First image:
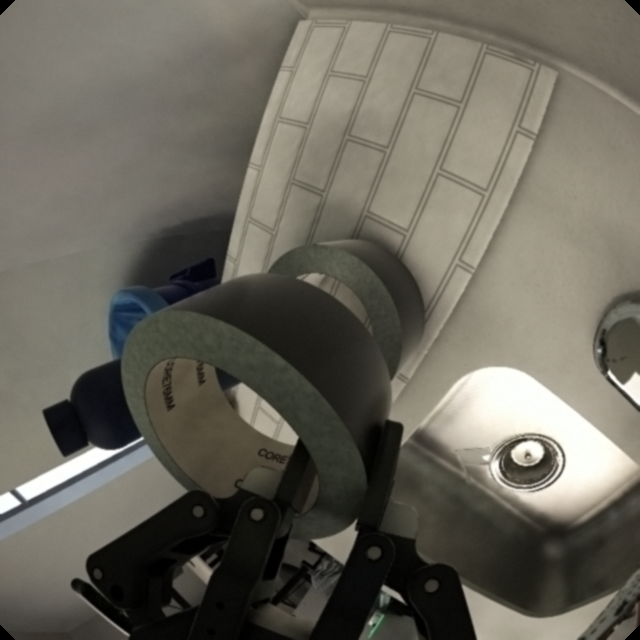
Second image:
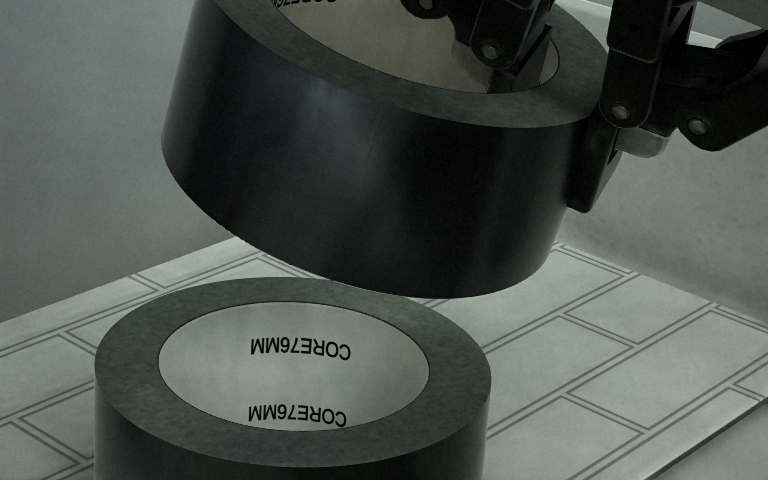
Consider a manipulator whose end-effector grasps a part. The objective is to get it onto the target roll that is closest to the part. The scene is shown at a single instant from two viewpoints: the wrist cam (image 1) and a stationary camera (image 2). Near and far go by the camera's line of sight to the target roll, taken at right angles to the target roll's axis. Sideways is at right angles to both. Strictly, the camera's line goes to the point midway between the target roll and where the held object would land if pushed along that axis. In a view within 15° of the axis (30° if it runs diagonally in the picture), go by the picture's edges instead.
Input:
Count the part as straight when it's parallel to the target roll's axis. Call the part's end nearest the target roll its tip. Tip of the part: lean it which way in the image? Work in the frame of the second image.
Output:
Right
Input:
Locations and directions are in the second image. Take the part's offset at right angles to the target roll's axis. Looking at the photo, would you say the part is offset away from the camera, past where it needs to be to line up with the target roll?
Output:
No
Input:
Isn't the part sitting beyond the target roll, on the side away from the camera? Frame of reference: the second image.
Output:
No
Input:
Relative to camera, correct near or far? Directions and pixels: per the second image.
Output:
Far
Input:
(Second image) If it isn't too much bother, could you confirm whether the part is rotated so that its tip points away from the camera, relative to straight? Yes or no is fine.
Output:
Yes
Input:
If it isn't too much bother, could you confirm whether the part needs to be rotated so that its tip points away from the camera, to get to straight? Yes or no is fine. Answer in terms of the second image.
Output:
No
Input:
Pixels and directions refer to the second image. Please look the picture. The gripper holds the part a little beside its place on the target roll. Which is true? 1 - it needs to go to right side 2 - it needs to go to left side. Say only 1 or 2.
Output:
2
